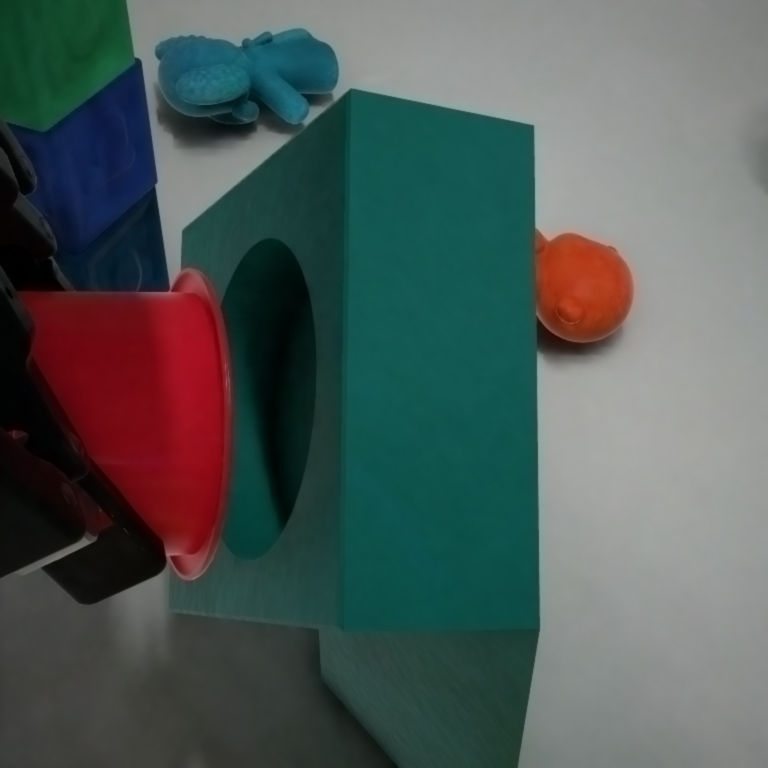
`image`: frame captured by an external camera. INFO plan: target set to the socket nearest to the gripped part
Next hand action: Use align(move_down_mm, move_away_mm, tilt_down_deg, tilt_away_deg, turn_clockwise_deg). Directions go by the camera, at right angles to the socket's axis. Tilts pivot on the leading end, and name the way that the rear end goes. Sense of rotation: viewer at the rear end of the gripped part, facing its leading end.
align(-6.6, -2.3, -4, -4, 0)
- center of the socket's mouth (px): (253, 398)
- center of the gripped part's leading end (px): (195, 423)
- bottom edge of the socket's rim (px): (241, 559)
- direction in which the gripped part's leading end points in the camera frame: [0.92, 0.01, 0.38]
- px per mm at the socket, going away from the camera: 1.5
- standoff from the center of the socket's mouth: 12.5 mm
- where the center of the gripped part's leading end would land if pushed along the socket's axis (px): (247, 426)
